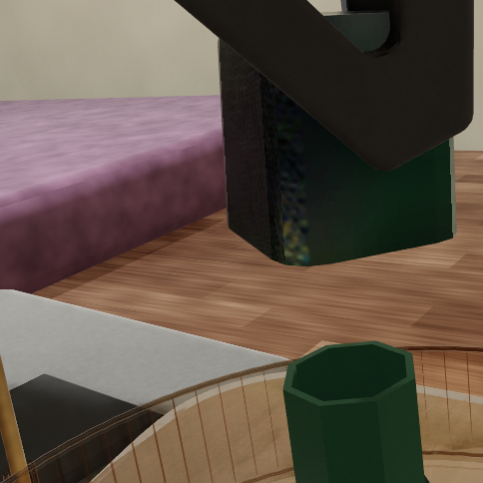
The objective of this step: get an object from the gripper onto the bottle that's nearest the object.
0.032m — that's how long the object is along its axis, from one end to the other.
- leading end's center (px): (337, 227)
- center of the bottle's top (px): (349, 370)
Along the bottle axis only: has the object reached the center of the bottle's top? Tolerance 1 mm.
no
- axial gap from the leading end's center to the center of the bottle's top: 28 mm
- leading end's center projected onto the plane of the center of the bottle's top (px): (356, 392)
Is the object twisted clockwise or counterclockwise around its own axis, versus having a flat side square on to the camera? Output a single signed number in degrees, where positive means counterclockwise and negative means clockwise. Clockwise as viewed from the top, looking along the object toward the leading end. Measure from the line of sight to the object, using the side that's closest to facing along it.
25
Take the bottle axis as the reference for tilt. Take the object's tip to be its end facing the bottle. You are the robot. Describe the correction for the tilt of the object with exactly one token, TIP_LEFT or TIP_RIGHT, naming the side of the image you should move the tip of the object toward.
TIP_RIGHT
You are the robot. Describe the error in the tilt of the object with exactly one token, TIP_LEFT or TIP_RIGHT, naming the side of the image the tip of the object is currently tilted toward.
TIP_LEFT
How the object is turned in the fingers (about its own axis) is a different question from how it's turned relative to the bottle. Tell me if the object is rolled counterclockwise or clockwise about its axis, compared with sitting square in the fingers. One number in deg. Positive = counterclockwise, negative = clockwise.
16
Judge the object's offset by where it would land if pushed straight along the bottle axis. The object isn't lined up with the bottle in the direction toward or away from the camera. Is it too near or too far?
Too near
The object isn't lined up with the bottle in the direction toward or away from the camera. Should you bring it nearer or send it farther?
Farther
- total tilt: 4°
